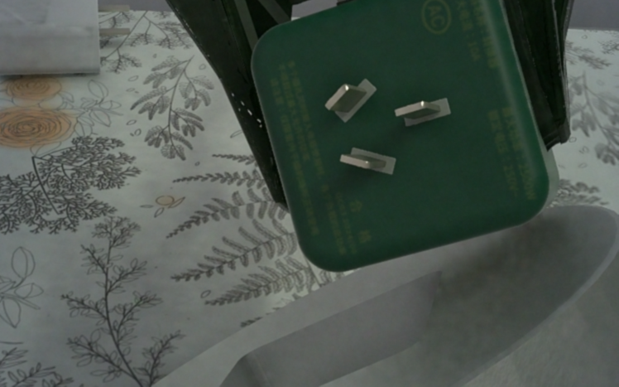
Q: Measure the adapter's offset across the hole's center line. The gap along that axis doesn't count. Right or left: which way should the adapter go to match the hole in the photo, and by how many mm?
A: Left, 38 mm

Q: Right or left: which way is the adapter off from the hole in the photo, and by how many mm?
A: Right, 38 mm

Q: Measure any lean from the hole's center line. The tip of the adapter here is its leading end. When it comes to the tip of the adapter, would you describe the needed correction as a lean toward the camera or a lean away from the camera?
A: Away

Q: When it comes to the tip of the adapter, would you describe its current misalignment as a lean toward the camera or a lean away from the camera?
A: Toward

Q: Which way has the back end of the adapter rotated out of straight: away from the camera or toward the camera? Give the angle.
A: Away from the camera, 8°

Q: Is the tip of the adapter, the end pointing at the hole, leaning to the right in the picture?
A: No

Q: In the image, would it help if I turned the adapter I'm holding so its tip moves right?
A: Yes

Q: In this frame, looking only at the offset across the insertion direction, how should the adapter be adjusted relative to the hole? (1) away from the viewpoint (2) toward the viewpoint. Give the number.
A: 2
